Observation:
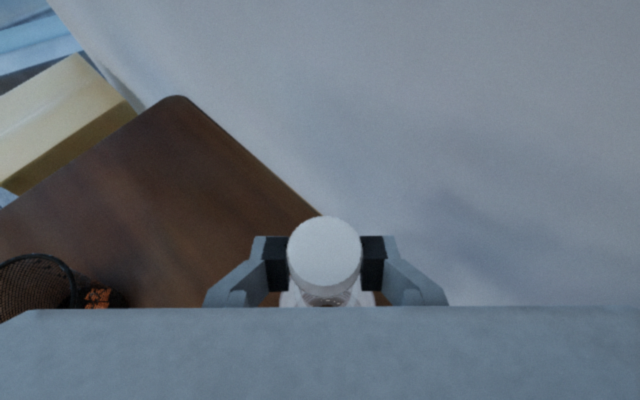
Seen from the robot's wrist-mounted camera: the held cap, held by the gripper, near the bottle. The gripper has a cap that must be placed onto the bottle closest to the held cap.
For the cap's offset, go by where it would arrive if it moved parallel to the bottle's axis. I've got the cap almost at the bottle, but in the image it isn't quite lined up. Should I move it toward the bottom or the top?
bottom
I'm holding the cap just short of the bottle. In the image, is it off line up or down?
up
